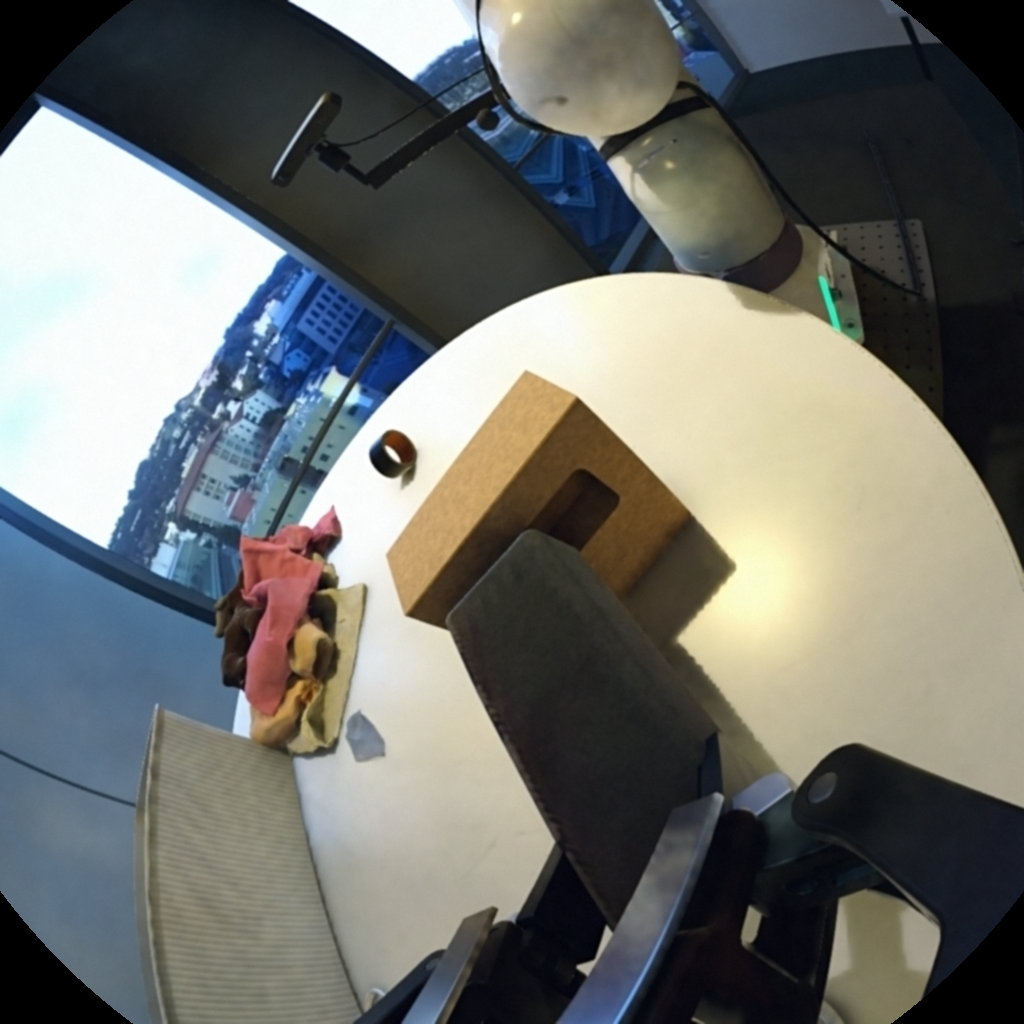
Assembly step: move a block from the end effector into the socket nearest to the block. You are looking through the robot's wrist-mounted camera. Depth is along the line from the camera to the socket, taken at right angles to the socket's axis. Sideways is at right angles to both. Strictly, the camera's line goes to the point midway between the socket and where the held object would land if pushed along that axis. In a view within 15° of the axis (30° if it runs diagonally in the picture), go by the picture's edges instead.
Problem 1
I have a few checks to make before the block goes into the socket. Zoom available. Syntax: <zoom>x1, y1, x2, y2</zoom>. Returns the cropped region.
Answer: <zoom>240, 380, 850, 990</zoom>
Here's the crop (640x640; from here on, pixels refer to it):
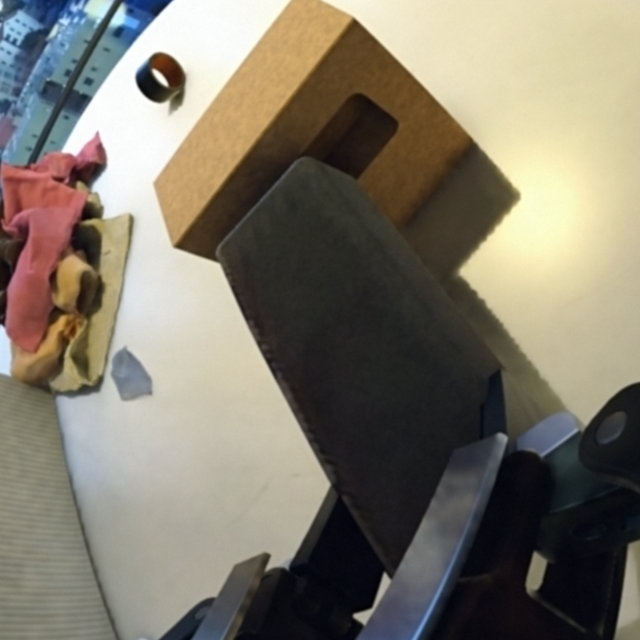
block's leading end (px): (281, 212)
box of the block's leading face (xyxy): [212, 150, 347, 261]
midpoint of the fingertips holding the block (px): (439, 449)
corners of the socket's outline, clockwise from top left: (356, 85), (402, 125), (321, 221), (266, 196)

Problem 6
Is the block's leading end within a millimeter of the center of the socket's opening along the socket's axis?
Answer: no
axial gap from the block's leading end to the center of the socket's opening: 10.2 mm
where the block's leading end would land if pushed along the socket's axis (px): (270, 195)
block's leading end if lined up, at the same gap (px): (351, 174)

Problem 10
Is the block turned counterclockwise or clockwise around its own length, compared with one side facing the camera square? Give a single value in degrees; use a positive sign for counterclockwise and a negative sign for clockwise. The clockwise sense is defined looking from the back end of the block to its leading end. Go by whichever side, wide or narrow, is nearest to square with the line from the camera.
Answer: 27

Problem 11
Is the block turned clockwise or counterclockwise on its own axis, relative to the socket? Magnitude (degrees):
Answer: counterclockwise, 2 degrees

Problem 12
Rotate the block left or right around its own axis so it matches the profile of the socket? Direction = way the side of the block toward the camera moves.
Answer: right

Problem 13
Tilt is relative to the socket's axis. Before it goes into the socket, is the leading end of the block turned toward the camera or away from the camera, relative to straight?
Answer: toward
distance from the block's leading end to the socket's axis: 28.5 mm
